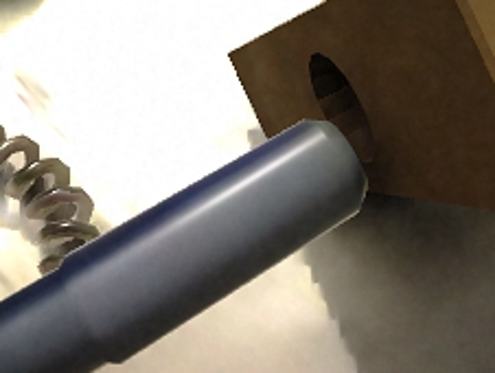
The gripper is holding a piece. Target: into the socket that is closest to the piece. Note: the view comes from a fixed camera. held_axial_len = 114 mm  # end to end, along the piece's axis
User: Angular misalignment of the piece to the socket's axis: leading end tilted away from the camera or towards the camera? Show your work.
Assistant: If it were straight, the piece would be seen about 72° from end-on
It's seen about 75° from end-on
Its rear end leans 75 - 72 = 3° away from the camera, so its leading end points towards the camera
Final answer: Towards

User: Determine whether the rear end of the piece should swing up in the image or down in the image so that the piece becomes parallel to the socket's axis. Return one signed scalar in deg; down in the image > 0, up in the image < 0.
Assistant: -2

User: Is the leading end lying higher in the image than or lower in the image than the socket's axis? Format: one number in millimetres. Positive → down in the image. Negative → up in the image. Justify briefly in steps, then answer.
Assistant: Leading end at (346, 156), socket at (340, 108)
Gap along the axis ≈ 2.5 mm
Pushed straight in, it lands at (363, 147)
Its miss has a component of 44.9 px down in the image
Scale that way ≈ 7.99 px/mm
Offset = 44.9 / 7.99 = 5.6 mm
Final answer: 5.6

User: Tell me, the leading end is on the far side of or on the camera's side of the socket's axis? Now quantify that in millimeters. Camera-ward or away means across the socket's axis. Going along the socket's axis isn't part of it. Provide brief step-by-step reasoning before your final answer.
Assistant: Leading end at (346, 156), socket at (340, 108)
Gap along the axis ≈ 2.5 mm
Pushed straight in, it lands at (363, 147)
Its miss has a component of 1.7 px towards the camera
Scale that way ≈ 2.58 px/mm
Offset = 1.7 / 2.58 = 0.7 mm
Final answer: Camera's side, 0.7 mm

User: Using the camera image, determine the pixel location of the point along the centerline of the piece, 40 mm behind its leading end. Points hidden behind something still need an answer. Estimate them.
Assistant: (45, 337)

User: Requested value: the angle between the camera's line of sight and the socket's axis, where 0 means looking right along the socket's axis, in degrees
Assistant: 71°

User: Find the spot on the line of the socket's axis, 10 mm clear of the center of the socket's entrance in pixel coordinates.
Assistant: (272, 143)

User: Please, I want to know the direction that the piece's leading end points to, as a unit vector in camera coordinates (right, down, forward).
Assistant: [0.85, -0.45, 0.28]

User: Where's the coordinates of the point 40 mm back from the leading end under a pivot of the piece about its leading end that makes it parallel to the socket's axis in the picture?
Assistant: (36, 325)
